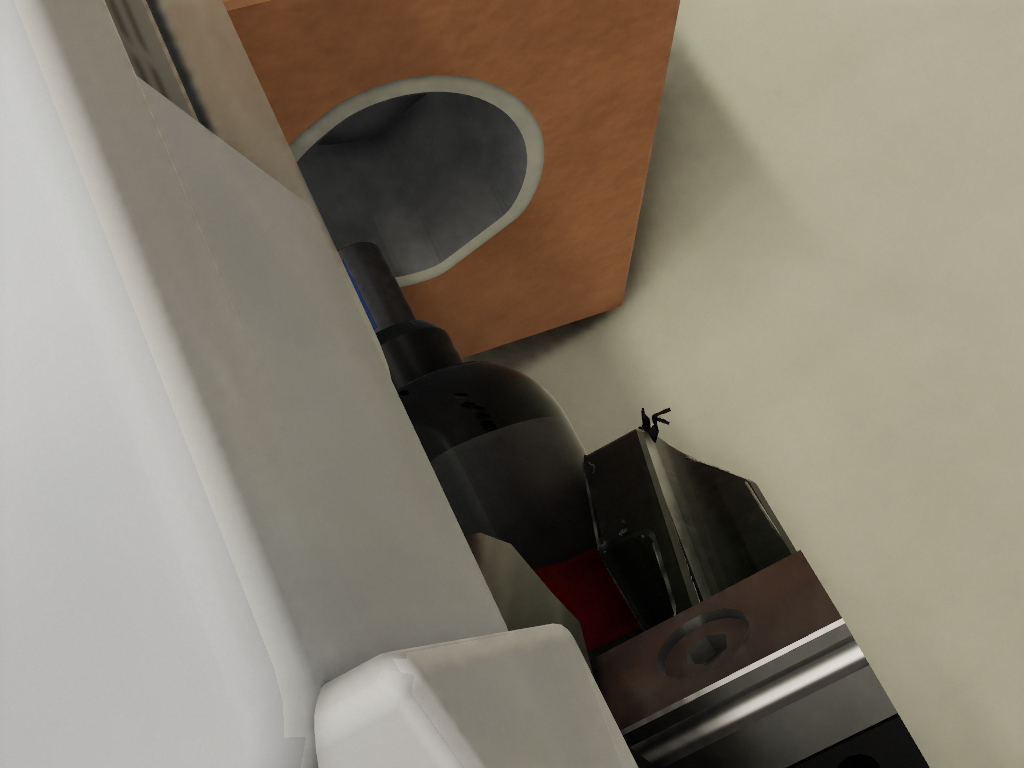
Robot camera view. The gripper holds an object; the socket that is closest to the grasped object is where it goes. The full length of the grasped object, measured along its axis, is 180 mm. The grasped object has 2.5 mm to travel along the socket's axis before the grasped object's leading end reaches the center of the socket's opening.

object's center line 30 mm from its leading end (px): (436, 441)
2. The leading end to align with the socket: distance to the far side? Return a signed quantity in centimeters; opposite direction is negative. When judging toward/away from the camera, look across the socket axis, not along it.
-0.5
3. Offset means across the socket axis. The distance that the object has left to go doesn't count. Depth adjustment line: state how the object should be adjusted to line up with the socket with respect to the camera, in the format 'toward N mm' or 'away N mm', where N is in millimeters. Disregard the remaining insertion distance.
toward 5 mm
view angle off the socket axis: 51°
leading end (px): (346, 261)
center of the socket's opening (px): (407, 193)
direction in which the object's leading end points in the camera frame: [-0.45, -0.85, 0.26]
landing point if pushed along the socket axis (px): (340, 248)
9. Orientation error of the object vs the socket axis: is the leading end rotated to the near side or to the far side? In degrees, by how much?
near side, 13°
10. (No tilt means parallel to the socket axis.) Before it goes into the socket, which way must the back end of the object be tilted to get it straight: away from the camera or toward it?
The back end must be tilted 13° toward the camera.
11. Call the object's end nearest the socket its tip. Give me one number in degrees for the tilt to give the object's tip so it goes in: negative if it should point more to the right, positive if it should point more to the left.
-4°
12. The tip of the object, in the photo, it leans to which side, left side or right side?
left
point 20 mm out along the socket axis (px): (457, 301)
